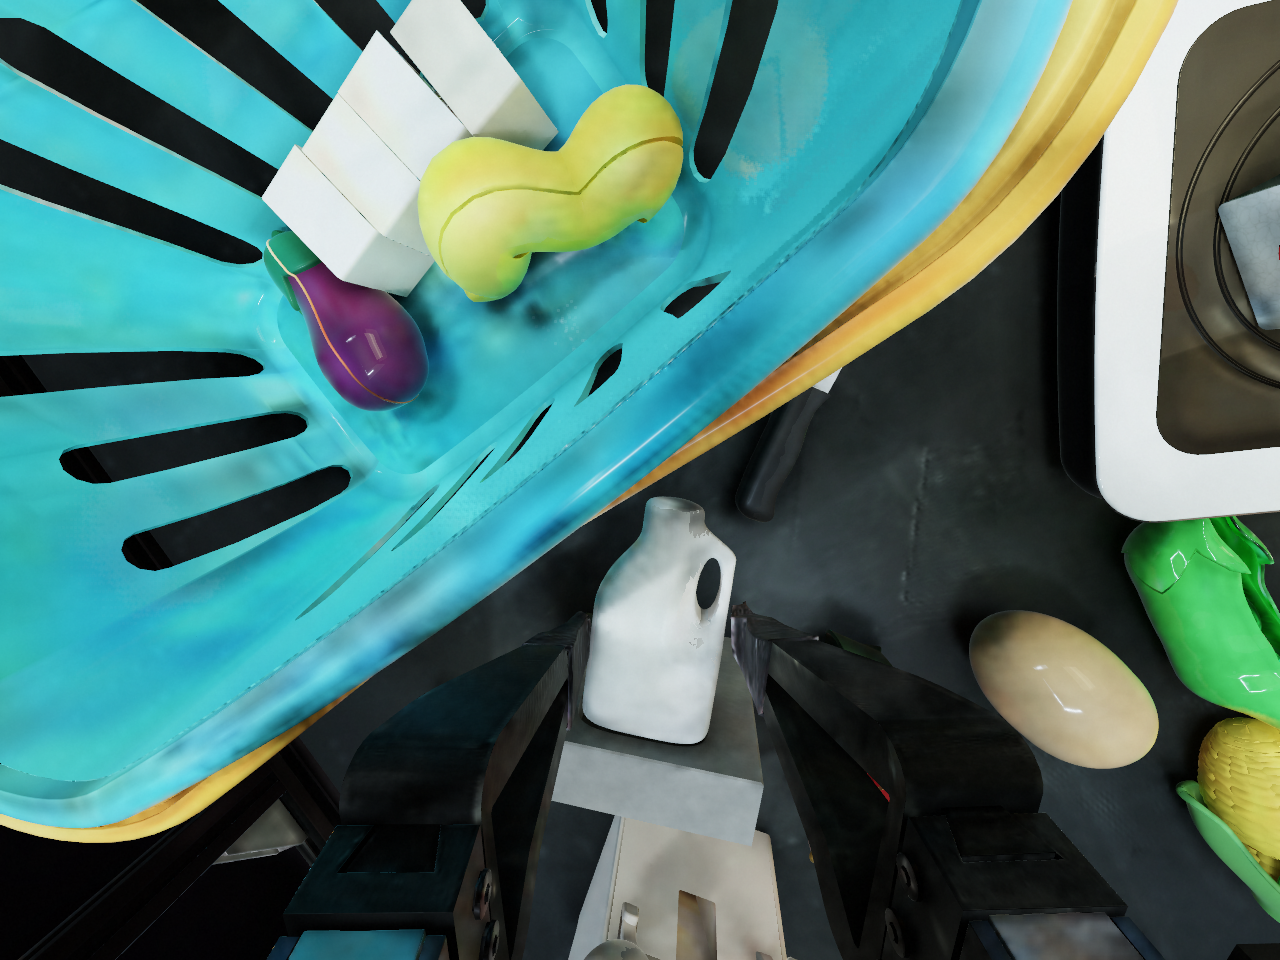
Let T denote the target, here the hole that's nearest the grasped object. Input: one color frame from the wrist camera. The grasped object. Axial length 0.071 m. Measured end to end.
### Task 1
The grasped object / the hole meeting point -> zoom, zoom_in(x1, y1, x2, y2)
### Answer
zoom_in(490, 440, 850, 800)
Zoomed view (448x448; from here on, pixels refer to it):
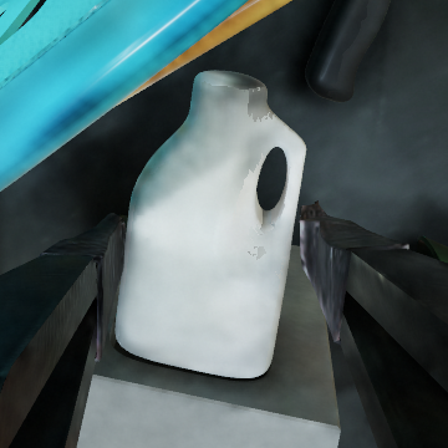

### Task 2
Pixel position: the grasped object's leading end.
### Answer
[194, 334]

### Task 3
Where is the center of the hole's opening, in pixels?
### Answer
[193, 328]

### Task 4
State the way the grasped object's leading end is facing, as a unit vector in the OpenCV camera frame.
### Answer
[-0.13, 0.98, 0.18]

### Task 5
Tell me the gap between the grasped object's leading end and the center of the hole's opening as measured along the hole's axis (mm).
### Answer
1.2 mm

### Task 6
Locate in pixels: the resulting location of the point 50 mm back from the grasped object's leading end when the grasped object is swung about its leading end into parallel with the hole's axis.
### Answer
[216, 162]

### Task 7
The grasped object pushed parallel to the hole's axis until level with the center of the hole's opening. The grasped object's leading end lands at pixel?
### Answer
[193, 338]

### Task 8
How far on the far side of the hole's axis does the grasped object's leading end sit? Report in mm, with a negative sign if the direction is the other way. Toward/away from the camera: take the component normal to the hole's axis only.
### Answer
-3.6

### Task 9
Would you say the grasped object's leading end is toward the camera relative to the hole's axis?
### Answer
yes

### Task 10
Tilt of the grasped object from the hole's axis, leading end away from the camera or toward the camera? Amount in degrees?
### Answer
toward, 3 deg

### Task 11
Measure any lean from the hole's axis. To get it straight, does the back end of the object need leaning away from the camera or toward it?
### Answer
Toward the camera

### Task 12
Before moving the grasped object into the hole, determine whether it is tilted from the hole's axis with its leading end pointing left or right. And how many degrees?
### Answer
left, 1 deg

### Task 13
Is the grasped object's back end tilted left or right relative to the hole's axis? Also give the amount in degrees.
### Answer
right, 1 deg

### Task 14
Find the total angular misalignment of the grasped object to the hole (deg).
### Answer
3 deg
